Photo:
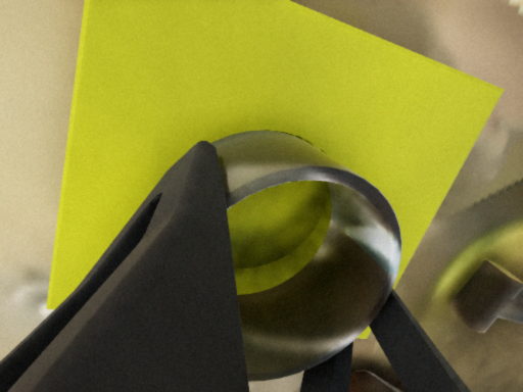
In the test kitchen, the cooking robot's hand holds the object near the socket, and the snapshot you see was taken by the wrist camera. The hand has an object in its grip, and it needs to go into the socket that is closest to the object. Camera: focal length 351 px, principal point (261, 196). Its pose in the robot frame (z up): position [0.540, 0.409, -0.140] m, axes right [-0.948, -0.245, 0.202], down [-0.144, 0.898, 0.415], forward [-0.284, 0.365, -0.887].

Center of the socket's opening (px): (258, 224)
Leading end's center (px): (254, 224)
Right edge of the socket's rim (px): (346, 189)
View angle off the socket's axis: 31.6 deg
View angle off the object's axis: 32.9 deg
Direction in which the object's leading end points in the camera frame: [-0.30, -0.39, 0.87]
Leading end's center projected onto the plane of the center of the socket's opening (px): (252, 218)
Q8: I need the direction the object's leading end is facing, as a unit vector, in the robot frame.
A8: [0.09, 0.04, -0.99]
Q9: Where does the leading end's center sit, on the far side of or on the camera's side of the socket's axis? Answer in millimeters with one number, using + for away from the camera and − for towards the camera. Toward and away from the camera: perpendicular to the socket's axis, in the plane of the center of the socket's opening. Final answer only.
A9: -3
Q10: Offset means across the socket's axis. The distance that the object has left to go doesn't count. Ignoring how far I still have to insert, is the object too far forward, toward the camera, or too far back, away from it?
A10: It's too far forward.
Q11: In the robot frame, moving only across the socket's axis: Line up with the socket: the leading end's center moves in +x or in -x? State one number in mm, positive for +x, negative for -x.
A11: -3
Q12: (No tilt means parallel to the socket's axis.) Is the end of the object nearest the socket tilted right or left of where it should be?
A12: left
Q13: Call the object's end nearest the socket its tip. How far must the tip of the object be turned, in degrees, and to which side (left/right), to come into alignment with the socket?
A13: 5.7 degrees, right
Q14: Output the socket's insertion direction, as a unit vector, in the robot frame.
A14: [0.00, 0.00, -1.00]
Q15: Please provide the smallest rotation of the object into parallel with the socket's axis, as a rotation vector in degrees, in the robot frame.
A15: [-2, 5, 0]
